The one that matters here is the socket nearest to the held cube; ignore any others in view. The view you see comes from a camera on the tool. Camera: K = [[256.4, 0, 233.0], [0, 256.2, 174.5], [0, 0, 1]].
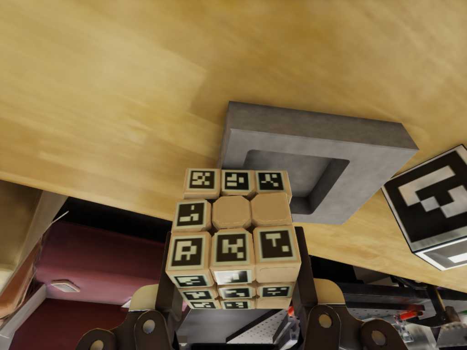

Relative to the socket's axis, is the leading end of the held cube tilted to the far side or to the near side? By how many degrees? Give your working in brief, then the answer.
Leading end at (235, 199)
50 mm back along its center line: (238, 279)
If it were straight, that would be at (239, 281)
The difference has a component of 2.4 px to the near side
At about 0.66 px/mm, that's 2.4 / 0.66 = 3.6 mm
Its back end leans asin(3.6 / 50) = 4° that way, so its leading end points to the far side
So: 4° to the far side

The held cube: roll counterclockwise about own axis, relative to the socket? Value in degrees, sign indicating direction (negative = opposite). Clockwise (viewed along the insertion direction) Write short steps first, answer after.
Across its leading end, its midline runs from (189, 198) to (280, 200)
Matched to the socket, that would run from (189, 194) to (279, 203)
So it's rolled about 7° counterclockwise
So: 7

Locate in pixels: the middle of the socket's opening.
(285, 187)

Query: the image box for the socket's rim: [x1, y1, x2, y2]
[229, 149, 354, 214]

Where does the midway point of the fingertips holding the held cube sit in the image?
(235, 231)

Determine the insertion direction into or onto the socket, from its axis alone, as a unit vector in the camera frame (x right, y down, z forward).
[-0.03, -0.77, 0.63]

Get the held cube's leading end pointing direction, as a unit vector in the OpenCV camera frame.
[-0.02, -0.73, 0.69]

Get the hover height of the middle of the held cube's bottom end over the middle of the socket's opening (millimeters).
4.6

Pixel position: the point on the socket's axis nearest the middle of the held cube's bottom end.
(286, 193)

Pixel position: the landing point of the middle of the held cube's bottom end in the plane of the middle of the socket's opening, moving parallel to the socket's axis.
(235, 193)

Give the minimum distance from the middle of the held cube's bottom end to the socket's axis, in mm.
31.4
